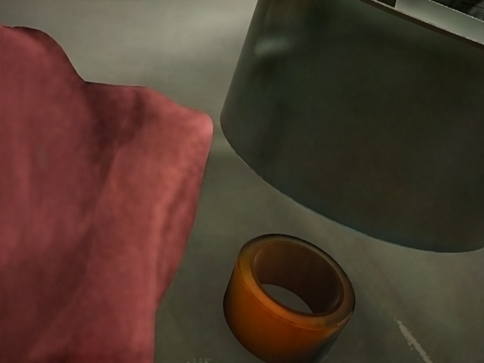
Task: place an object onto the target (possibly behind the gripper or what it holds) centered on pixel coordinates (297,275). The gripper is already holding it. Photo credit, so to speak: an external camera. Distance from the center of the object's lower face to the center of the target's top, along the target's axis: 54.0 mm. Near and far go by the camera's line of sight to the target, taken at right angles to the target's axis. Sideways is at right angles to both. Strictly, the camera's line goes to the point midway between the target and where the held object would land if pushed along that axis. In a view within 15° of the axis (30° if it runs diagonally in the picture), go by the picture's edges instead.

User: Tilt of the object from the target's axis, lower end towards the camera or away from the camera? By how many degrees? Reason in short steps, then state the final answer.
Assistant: If it were straight, the object would be seen about 65° from end-on
It's seen about 69° from end-on
Its rear end leans 69 - 65 = 4° away from the camera, so its lower end points towards the camera
Answer: 4 degrees towards
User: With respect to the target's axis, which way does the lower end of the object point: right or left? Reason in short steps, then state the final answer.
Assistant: Lower end at (357, 160)
30 mm back along its center line: (404, 66)
If it were straight, that would be at (400, 67)
The difference has a component of 3.5 px right
At about 3.8 px/mm, that's 3.5 / 3.8 = 0.9 mm
Its rear end leans asin(0.9 / 30) = 2° that way, so its lower end points left
Answer: Left
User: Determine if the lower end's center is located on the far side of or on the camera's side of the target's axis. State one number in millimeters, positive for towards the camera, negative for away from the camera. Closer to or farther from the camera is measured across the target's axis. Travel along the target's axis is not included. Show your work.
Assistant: Lower end at (357, 160), target at (297, 275)
Gap along the axis ≈ 54.0 mm
Pushed straight on, it lands at (299, 284)
Its miss has a component of 7.3 px towards the camera
Scale that way ≈ 1.8 px/mm
Offset = 7.3 / 1.8 = 4.1 mm
Answer: 4.1
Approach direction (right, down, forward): [-0.26, 0.81, 0.53]
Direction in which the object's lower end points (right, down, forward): [-0.31, 0.82, 0.47]
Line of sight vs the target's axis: 50 degrees
